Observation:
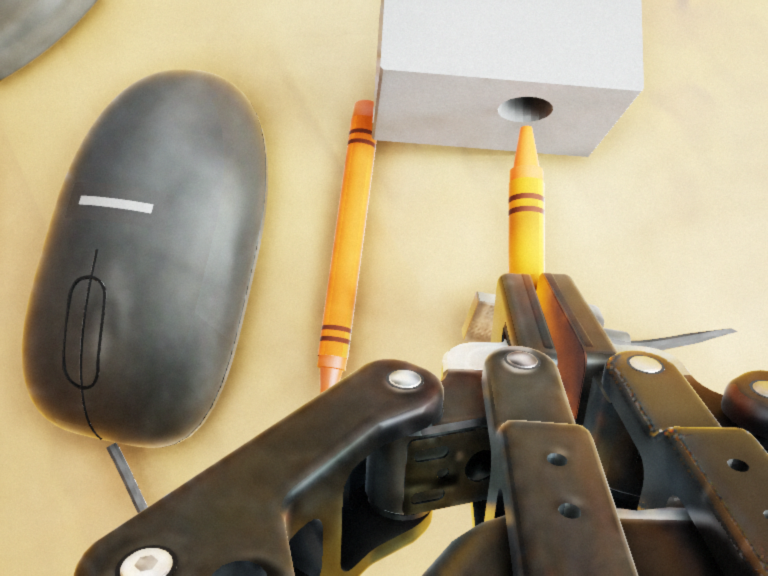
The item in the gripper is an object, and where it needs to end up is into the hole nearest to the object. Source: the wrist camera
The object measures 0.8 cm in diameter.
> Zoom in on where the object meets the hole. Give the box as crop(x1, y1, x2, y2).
crop(410, 30, 640, 260)
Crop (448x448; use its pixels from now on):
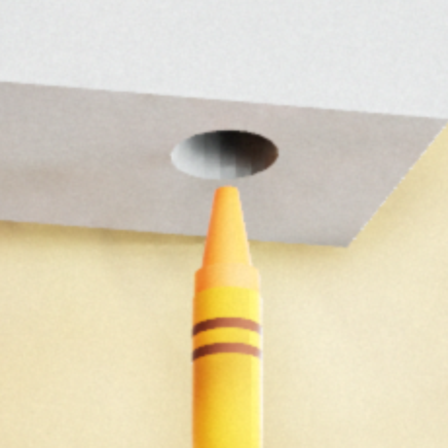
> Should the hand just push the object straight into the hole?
Yes. It's lined up and straight, so push it straight in.
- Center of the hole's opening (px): (224, 155)
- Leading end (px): (226, 188)
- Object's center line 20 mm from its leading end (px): (226, 348)
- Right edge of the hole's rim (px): (278, 153)
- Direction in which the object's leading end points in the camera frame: [0.04, -0.97, 0.23]
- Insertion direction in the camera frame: [0.05, -0.97, 0.24]
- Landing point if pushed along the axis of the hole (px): (226, 149)
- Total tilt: 1°
